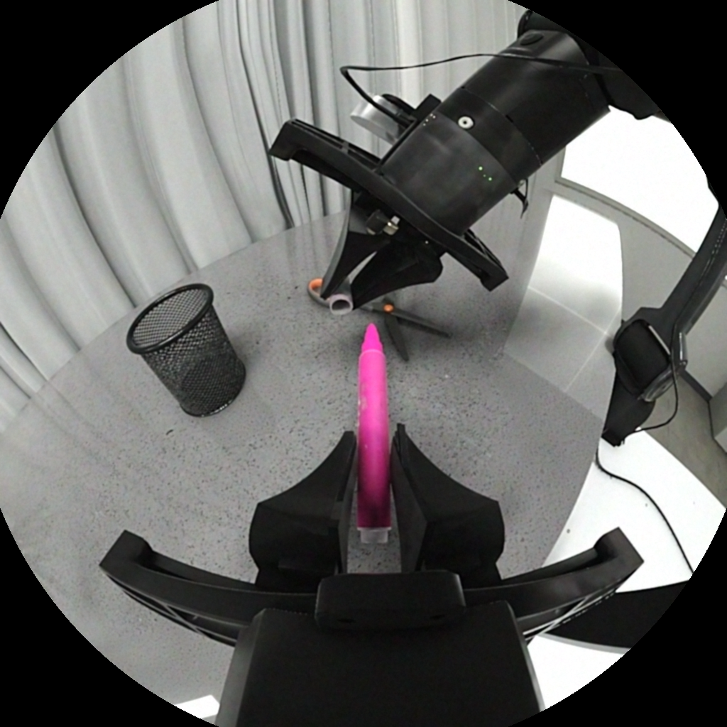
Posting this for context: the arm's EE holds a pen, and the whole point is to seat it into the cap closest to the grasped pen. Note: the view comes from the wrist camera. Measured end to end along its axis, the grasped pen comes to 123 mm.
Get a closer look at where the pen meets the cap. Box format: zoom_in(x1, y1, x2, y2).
zoom_in(330, 260, 460, 390)
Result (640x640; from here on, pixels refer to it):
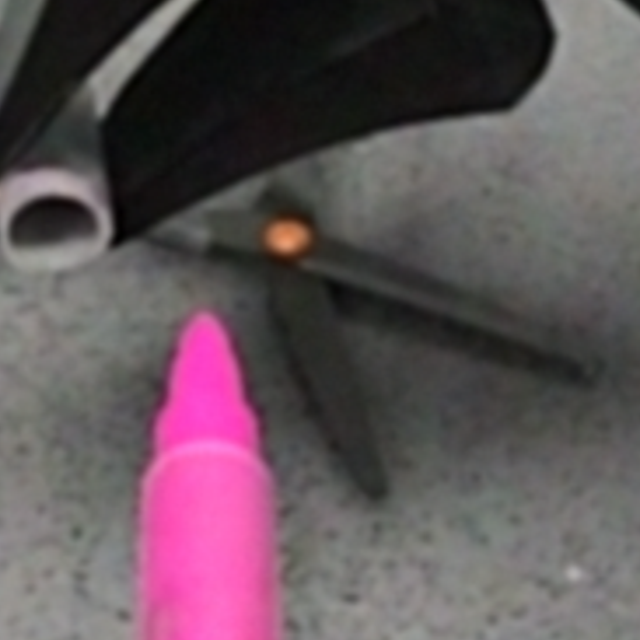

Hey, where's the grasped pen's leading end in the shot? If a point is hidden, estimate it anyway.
(204, 319)

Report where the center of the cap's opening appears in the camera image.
(53, 231)

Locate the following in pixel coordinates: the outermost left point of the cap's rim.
(6, 238)

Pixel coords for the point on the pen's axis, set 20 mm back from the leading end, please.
(206, 445)

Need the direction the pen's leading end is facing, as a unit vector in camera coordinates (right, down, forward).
[0.00, -0.83, 0.56]

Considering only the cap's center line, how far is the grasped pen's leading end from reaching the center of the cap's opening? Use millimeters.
15 mm

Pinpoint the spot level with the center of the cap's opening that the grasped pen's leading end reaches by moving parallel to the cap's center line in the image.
(189, 245)

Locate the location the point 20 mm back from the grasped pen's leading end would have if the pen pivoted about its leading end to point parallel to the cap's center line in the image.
(226, 433)

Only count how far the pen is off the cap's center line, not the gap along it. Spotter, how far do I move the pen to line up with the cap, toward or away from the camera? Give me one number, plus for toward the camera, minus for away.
+6 mm

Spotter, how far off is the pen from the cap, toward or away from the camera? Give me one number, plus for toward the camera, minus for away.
-6 mm

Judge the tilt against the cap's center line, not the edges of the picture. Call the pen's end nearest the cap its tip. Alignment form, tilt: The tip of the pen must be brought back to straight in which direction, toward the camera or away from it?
The tip must be brought back 5.3° away from the camera.
